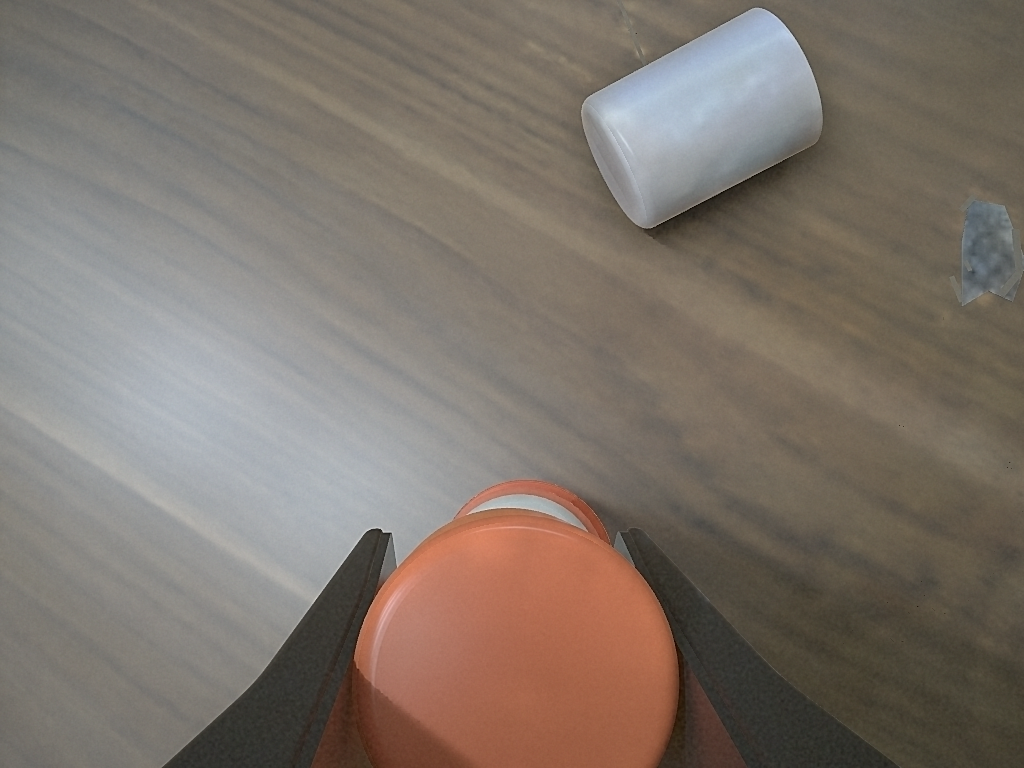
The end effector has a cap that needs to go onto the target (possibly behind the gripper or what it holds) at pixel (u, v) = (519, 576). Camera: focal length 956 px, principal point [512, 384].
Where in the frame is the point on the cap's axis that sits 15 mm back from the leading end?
[513, 663]

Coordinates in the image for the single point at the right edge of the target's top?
[602, 577]

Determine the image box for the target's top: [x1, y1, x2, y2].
[438, 494, 601, 660]

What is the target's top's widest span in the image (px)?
168

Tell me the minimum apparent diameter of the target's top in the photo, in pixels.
162

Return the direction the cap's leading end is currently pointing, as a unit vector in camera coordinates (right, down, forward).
[-0.03, 0.11, 0.99]

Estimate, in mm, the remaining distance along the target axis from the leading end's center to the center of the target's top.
Can't tell exactly from nearly end-on: roughly 24 to 38 mm. A look from the side would help.

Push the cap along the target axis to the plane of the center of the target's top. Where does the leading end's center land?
[524, 605]

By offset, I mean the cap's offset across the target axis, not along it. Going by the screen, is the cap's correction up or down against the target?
The correction is up on the screen.

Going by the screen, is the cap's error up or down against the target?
The error is down on the screen.

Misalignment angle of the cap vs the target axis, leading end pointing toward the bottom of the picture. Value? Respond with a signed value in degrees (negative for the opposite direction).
-1

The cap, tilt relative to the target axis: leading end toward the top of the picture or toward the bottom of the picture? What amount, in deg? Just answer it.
1° up
